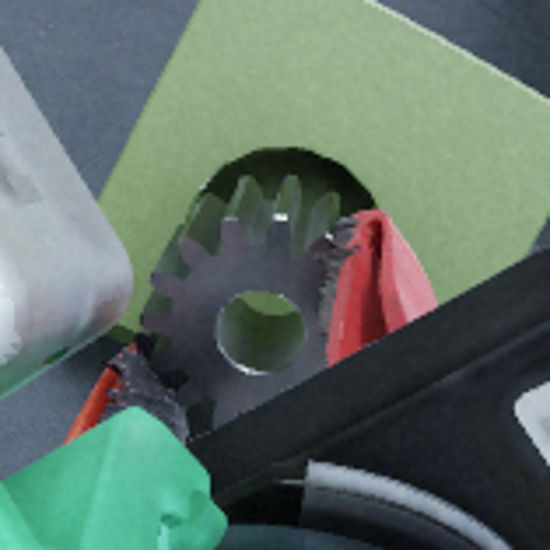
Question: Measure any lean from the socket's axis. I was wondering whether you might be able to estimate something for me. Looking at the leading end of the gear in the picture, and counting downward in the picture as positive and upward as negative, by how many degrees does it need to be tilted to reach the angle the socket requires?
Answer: +11°
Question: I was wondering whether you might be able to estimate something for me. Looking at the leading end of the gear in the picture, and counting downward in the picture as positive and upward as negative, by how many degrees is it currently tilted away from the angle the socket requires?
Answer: -11°
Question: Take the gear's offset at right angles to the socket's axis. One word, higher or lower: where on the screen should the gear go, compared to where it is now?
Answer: higher
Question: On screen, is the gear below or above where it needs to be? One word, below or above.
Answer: below
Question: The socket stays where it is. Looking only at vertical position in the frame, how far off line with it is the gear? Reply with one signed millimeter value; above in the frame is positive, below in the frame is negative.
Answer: -3 mm
